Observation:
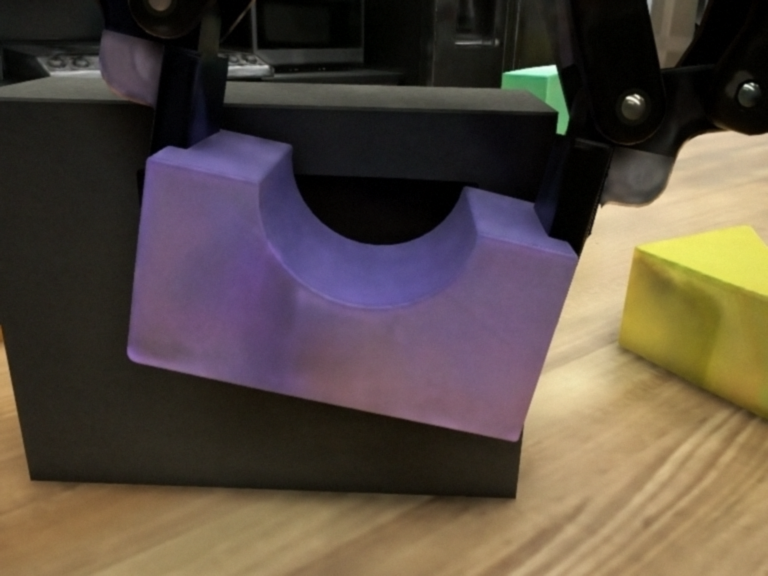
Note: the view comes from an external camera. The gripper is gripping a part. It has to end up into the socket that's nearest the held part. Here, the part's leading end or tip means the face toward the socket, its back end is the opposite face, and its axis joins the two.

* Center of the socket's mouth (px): (307, 259)
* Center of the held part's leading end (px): (356, 247)
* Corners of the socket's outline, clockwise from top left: (134, 168), (479, 178), (467, 343), (151, 332)
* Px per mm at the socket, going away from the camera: 4.0
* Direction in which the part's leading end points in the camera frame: [0.04, -0.35, 0.93]
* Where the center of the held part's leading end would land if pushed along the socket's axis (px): (356, 244)
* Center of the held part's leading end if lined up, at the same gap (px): (306, 262)
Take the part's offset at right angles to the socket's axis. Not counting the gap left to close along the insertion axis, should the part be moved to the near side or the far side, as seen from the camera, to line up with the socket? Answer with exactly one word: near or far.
far
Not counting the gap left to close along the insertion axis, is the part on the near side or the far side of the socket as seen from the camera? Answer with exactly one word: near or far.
near
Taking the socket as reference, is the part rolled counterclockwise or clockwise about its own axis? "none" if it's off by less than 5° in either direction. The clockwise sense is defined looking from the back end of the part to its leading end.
Clockwise
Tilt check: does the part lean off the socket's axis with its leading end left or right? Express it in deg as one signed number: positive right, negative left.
1
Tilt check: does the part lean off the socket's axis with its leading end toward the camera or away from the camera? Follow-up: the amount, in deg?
1° away
